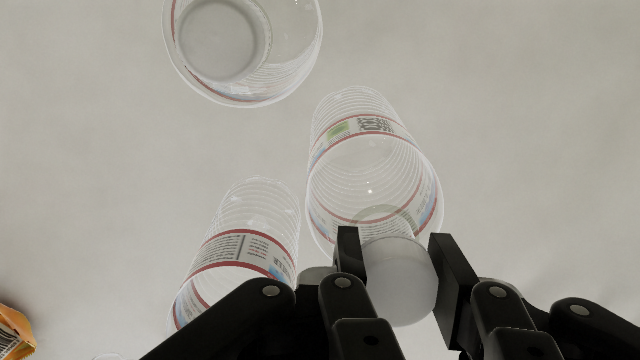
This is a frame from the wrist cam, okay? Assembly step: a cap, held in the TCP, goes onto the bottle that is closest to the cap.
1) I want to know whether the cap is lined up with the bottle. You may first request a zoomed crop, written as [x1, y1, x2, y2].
[300, 170, 480, 350]
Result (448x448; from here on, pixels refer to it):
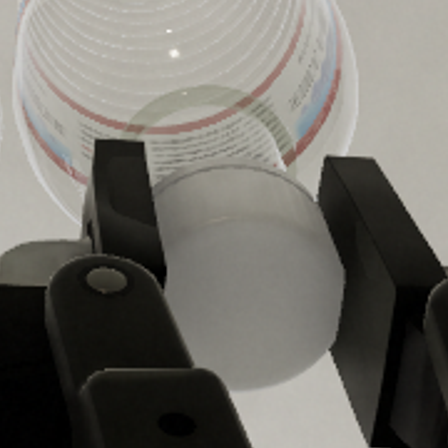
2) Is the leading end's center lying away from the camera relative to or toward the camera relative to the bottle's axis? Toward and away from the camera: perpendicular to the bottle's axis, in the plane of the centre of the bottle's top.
Toward
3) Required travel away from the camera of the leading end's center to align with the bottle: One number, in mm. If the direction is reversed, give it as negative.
+1.8
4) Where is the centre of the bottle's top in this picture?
[204, 173]
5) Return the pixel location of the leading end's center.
[225, 248]
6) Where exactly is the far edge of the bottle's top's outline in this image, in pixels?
[225, 252]
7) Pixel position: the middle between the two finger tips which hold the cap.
[224, 208]
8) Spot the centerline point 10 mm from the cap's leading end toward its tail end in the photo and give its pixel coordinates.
[236, 288]
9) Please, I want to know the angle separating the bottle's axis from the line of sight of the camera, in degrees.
29
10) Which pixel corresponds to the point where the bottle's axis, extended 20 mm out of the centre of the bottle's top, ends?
[221, 240]
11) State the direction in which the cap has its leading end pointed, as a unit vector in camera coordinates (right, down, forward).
[-0.01, -0.34, 0.94]
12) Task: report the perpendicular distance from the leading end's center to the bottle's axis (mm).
1.8
